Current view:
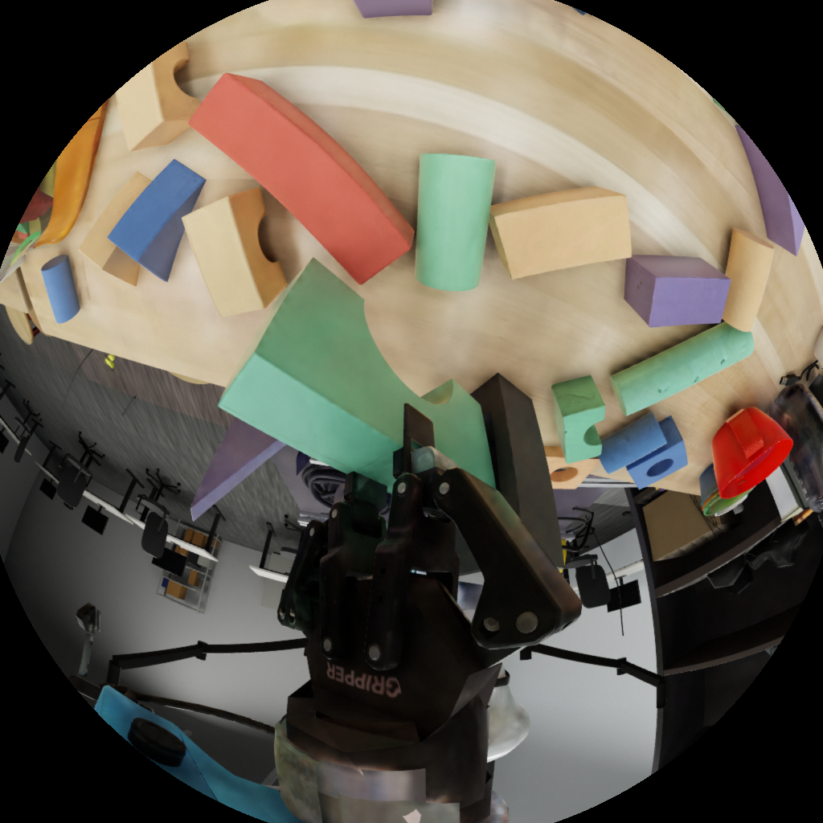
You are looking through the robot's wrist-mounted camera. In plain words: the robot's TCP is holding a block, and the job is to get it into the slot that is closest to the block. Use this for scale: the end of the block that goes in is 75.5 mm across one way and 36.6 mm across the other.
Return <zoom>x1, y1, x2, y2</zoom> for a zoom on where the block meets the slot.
<zoom>290, 260, 620, 590</zoom>
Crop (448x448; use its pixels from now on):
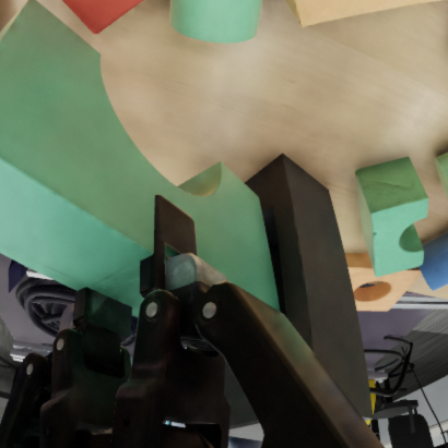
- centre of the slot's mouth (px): x=253, y=277
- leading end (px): x=240, y=269
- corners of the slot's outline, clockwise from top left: x=227, y=236, x=273, y=205, x=287, y=331, x=228, y=355
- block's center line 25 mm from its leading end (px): x=211, y=250
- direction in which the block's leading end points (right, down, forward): [0.66, 0.47, 0.59]
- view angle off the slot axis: 51°
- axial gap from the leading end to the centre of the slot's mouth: 1.0 cm
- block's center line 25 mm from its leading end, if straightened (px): x=202, y=250
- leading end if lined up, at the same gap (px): x=239, y=270
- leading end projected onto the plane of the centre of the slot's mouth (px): x=253, y=276

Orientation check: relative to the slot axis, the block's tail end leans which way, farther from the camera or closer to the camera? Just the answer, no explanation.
closer

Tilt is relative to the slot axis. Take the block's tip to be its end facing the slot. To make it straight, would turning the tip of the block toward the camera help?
Yes

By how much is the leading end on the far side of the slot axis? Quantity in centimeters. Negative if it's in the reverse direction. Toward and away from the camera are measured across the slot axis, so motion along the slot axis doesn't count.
0.0
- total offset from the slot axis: 0.0 cm
